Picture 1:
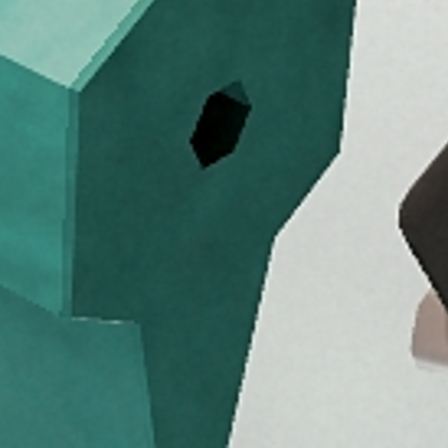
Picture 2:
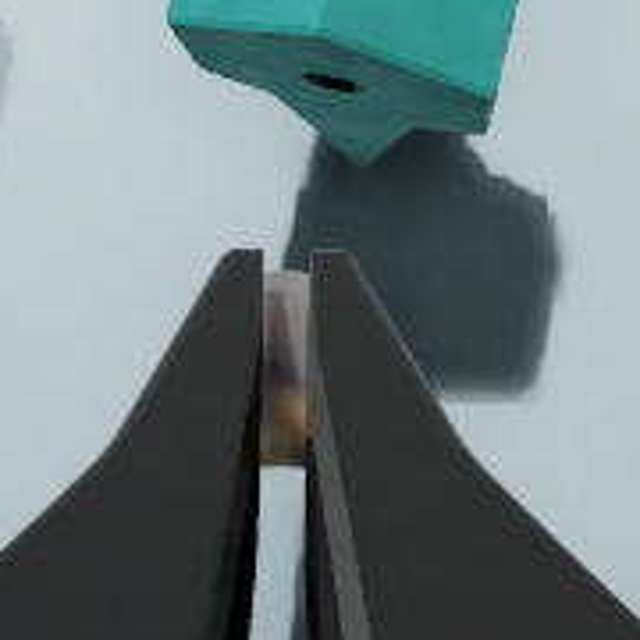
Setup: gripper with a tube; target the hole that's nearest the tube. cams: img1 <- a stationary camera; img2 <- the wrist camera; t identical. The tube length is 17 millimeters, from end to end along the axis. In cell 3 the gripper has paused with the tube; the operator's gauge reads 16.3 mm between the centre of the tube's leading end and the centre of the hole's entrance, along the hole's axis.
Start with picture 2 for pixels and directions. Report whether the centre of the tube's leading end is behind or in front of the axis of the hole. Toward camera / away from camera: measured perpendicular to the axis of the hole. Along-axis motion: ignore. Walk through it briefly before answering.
Picture 2: leading end at [286, 276], hole at [333, 83]
Picture 1: leading end at [425, 327], hole at [221, 124]
Let g be the gap along the axis, d the offset away from picture 2's camera, and s the offset to the right in picture 2
s ≈ 0.5 mm
In picture 2 it looks 17.3 mm out along the axis: 0.98 g + 0.2 d = 17.3
In picture 1 it looks 5.7 mm across the axis (down is positive): 0.88 d - 0.48 s = 5.7
Solving: g = 16.3 mm, d = 6.8 mm
So: Behind

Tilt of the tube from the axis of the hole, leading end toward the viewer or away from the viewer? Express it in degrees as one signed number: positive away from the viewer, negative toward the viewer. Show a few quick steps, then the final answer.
If it were straight, the tube would be seen about 87° from end-on
It's seen about 78° from end-on
Its back end leans 87 - 78 = 9° toward the viewer, so its leading end points away from the viewer
So: 9

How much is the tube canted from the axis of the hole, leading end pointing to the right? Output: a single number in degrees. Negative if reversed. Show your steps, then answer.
Leading end at [286, 276]
10 mm back along its center line: [283, 389]
If it were straight, that would be at [255, 386]
The difference has a component of 27.8 px to the right
At about 11.74 px/mm, that's 27.8 / 11.74 = 2.4 mm
Its back end leans asin(2.4 / 10) = 14° that way, so its leading end points to the left
So: -14

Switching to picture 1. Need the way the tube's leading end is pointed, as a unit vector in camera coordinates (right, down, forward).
[-0.90, -0.17, 0.41]

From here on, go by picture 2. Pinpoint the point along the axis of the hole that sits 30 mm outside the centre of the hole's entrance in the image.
[235, 430]

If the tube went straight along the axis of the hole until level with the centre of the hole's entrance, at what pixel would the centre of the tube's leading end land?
[335, 99]

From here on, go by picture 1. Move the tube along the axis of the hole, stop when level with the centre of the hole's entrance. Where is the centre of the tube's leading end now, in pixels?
[210, 220]
